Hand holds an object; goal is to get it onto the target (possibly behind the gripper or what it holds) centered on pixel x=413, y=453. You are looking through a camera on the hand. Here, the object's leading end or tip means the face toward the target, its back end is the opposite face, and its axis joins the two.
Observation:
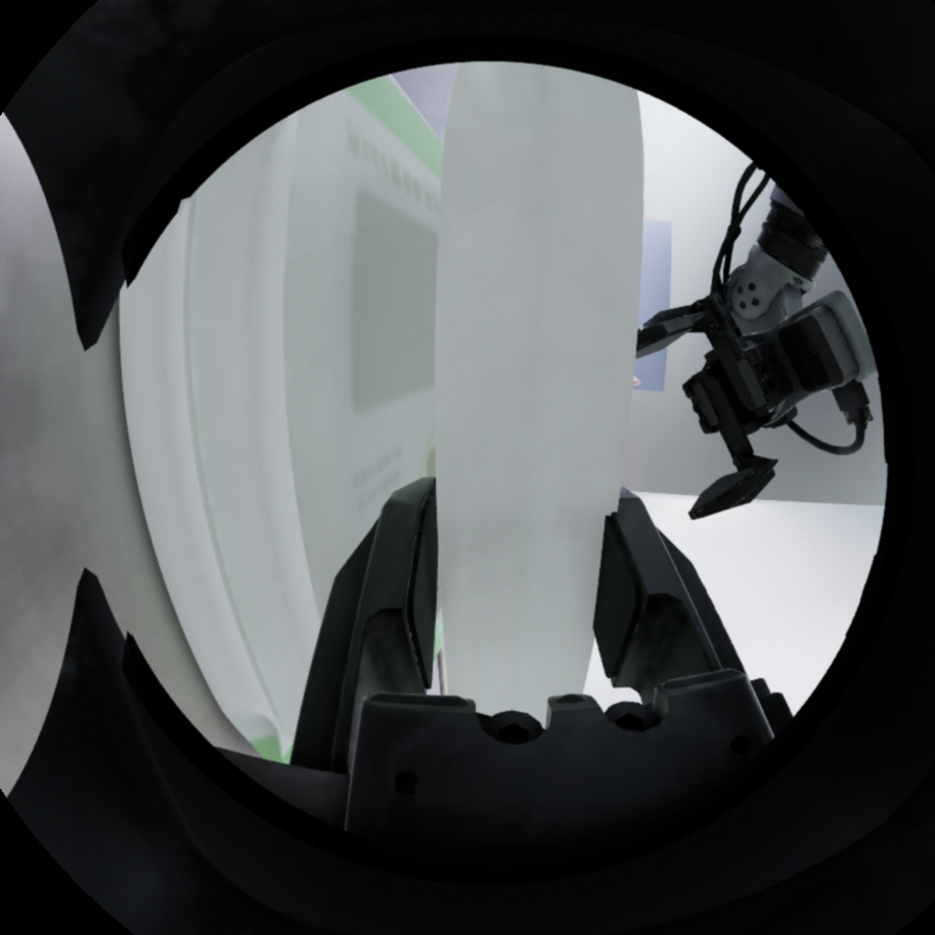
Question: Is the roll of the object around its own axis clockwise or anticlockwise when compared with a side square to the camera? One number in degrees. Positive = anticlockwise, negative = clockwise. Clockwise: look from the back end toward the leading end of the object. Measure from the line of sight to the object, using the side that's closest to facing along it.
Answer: 19

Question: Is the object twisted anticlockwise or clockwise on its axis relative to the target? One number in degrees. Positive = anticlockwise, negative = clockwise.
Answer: 2

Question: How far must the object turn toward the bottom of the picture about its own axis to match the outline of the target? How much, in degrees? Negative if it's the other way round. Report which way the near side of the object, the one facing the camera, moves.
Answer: -2

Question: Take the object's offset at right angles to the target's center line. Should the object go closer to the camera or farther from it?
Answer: Farther

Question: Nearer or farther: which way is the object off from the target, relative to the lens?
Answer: Nearer

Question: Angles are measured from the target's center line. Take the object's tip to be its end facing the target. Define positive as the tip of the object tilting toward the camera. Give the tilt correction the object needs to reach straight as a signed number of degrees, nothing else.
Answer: -13

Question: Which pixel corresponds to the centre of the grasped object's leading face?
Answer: [454, 457]

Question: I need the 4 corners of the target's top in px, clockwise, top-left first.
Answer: [303, 103], [468, 233], [464, 575], [368, 771]

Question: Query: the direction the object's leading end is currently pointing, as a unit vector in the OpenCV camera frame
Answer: [-1.00, -0.01, -0.09]

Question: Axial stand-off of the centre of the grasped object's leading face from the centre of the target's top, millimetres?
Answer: 16 mm

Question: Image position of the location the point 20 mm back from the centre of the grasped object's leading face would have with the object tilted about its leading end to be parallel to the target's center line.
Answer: [514, 461]

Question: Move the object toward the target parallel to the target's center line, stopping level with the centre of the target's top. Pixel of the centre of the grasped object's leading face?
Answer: [410, 453]
